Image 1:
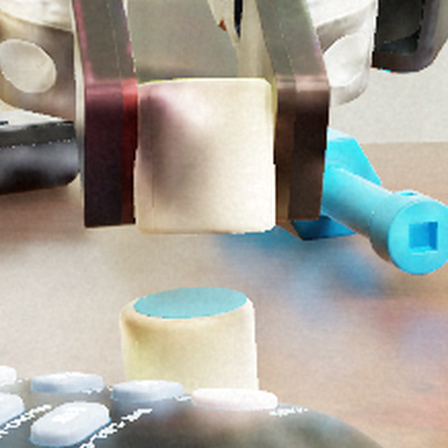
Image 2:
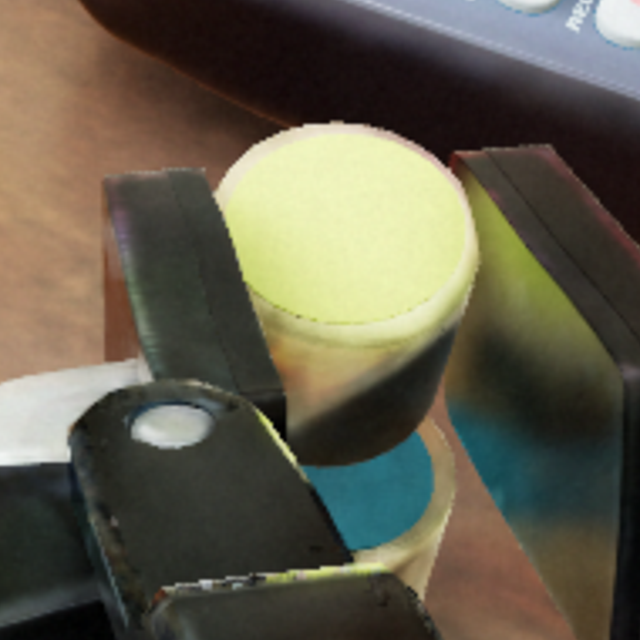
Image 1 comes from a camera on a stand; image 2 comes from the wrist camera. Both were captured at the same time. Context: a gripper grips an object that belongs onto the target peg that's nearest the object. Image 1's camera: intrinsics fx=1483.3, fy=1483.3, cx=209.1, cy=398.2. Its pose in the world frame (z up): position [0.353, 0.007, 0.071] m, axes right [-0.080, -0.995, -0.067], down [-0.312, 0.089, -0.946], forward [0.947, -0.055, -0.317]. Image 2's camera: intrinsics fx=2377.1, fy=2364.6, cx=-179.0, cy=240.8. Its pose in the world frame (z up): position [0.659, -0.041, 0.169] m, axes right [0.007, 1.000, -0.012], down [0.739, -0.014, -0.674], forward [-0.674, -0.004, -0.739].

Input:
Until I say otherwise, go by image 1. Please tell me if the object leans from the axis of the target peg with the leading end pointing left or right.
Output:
left
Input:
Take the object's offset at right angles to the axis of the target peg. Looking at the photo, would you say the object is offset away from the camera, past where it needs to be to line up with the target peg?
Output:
No
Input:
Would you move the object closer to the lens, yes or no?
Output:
No
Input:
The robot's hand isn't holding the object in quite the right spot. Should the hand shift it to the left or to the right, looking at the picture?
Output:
It should shift it to the left.
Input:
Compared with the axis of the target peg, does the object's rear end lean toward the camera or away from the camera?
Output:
away
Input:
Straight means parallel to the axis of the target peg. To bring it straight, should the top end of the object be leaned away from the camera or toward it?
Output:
Lean it 10 degrees toward the camera.
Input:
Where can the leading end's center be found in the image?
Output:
(205,231)
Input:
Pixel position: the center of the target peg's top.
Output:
(185,302)
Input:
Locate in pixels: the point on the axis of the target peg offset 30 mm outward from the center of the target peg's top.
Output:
(168,78)
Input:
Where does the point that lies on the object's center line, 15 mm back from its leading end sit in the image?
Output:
(201,116)
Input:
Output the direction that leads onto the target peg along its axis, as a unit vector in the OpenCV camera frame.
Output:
[0.07, 0.95, 0.32]
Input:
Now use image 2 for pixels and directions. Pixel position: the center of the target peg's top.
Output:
(340,456)
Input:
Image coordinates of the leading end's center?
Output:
(313,364)
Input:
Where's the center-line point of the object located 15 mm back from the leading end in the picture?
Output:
(338,258)
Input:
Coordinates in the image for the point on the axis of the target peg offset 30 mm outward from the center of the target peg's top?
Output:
(405,192)
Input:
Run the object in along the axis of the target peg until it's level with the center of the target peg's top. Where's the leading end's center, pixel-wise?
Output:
(295,443)
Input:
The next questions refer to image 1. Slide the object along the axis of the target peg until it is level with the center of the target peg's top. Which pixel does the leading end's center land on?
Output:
(210,303)
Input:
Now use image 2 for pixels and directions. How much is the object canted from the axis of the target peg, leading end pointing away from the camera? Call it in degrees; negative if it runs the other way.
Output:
10
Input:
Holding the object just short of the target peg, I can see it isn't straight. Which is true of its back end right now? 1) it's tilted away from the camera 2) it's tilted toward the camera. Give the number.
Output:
2
